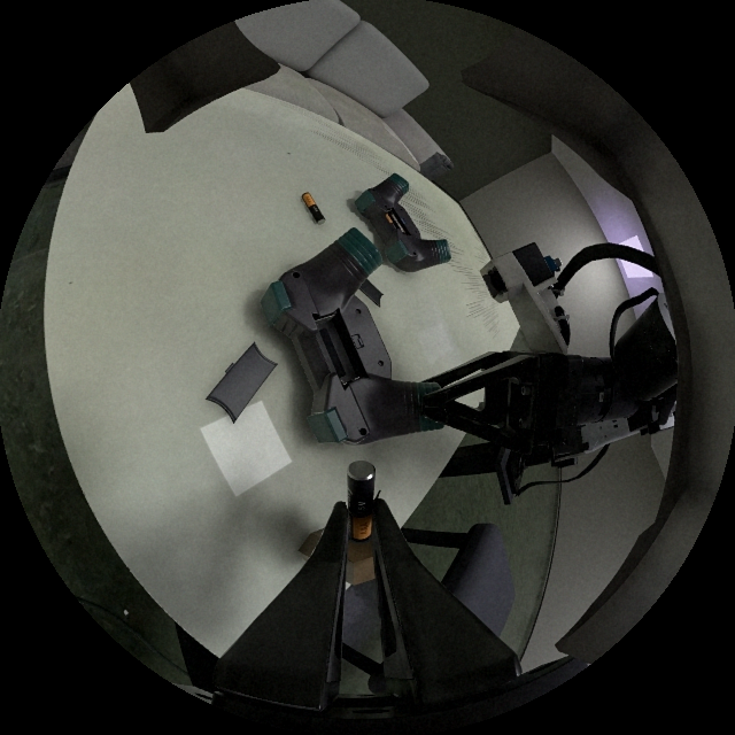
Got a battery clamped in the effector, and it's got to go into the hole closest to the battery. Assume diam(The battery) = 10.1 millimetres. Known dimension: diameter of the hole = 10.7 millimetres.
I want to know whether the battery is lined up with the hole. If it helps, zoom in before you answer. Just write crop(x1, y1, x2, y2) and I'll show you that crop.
crop(300, 460, 420, 580)
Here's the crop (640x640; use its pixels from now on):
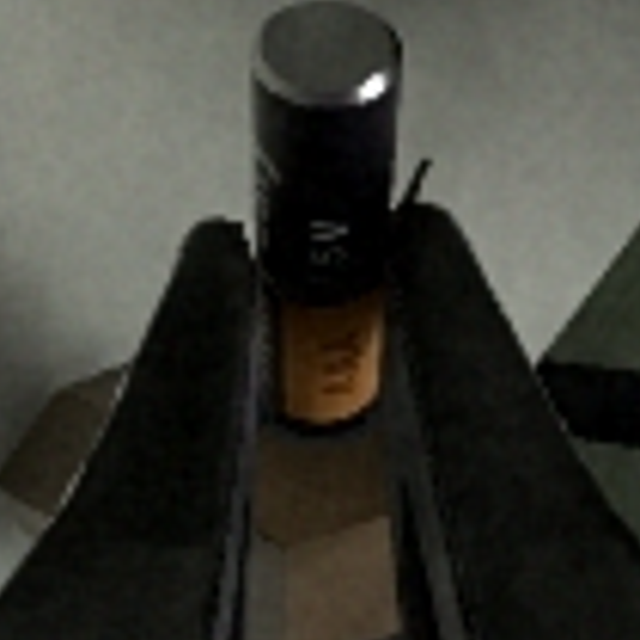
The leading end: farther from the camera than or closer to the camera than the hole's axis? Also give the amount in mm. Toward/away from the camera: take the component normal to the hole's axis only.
Closer, 2 mm
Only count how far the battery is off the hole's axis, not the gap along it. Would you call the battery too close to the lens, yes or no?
Yes
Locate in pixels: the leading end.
(318, 393)
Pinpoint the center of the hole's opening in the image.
(319, 386)
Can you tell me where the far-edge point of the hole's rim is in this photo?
(321, 338)
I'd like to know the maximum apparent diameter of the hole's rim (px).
122 px
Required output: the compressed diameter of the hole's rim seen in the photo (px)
98 px
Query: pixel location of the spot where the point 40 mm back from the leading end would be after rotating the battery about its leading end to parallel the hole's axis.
(331, 88)
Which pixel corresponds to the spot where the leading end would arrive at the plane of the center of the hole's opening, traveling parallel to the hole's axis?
(318, 401)
